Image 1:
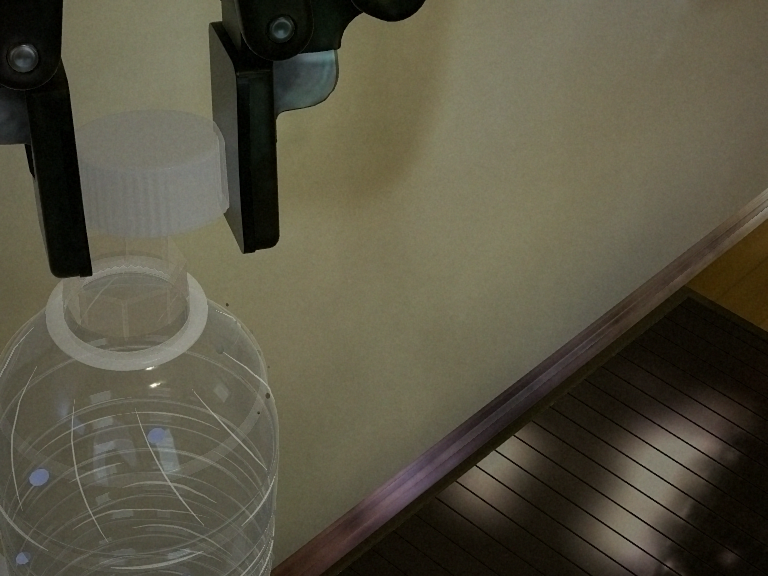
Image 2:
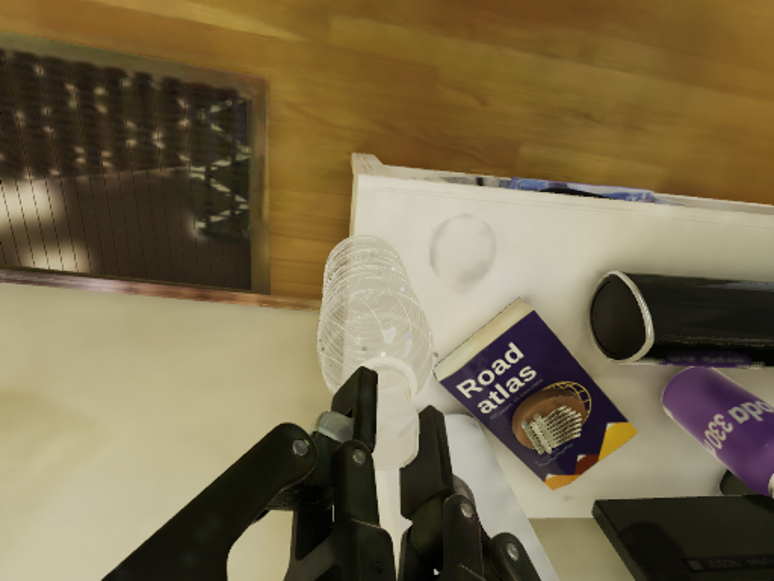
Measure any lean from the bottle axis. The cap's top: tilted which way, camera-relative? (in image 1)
Away from the camera.
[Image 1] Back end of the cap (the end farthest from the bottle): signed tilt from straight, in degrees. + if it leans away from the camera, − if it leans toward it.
15°
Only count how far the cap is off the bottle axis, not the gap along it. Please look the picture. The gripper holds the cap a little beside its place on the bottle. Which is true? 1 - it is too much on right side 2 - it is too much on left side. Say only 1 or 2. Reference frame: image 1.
1
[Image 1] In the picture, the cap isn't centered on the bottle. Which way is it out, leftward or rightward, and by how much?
Rightward, 5.8 mm
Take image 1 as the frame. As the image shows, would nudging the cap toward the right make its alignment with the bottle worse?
Yes
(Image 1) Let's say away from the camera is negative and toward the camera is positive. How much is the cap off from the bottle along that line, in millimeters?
+1.7 mm
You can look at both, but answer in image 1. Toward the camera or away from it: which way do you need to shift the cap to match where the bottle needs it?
Away
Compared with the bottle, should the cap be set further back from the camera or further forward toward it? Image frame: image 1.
Further back
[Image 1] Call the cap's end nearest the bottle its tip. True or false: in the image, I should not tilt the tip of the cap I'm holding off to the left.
False
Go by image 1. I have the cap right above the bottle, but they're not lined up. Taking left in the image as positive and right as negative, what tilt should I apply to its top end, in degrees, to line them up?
-2°
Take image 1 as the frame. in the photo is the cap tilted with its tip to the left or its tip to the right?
right
